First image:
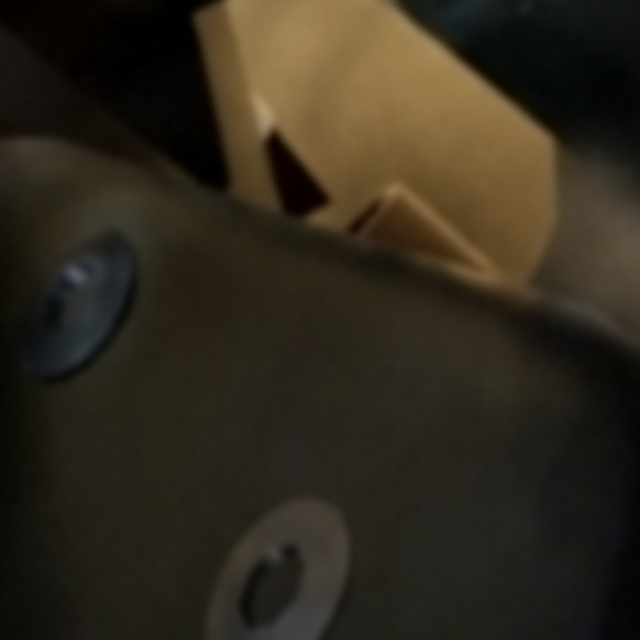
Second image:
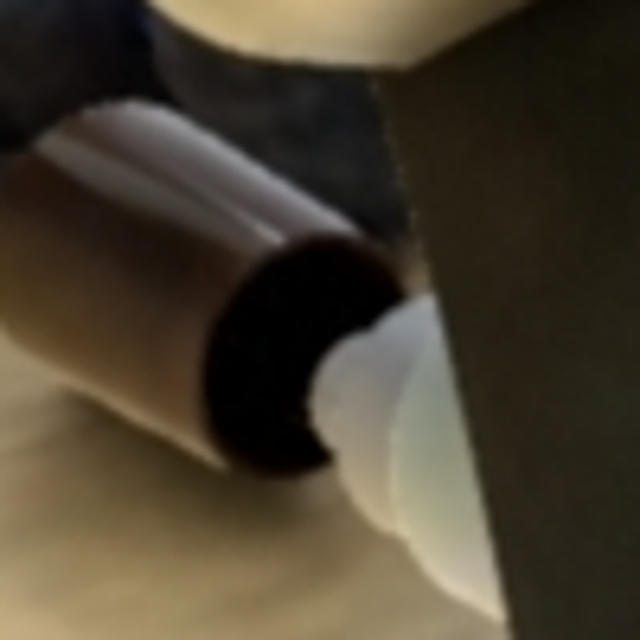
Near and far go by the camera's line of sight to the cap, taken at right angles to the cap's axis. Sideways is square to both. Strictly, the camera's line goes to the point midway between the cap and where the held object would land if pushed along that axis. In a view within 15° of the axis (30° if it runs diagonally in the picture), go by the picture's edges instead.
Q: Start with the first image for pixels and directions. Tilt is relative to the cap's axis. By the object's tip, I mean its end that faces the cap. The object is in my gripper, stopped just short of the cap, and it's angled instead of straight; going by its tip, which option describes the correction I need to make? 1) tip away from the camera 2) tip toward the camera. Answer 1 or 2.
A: 2
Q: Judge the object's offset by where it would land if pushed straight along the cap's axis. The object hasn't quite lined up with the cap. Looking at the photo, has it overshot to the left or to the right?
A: It has overshot to the right.
